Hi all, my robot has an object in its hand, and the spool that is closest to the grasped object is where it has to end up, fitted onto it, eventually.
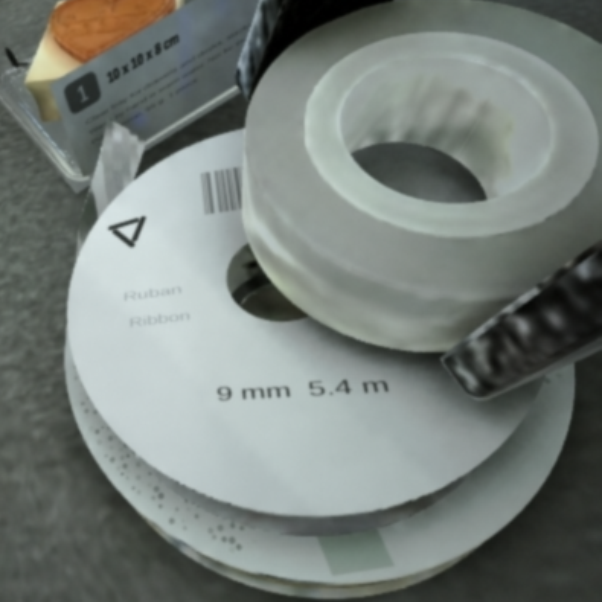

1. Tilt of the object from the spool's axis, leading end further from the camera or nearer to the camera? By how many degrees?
Further, 7°
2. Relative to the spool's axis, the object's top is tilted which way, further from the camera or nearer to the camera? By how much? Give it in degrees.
Nearer, 7°
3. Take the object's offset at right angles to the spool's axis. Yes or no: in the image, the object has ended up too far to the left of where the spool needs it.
No
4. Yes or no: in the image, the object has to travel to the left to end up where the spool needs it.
Yes
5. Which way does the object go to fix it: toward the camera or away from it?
Toward the camera, 12.7 mm.
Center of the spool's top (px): (280, 275)
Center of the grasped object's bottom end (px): (397, 199)
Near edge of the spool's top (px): (240, 507)
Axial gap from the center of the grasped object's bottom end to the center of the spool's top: 7.8 mm
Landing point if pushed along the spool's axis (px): (390, 228)
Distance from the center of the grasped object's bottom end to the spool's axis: 21.9 mm
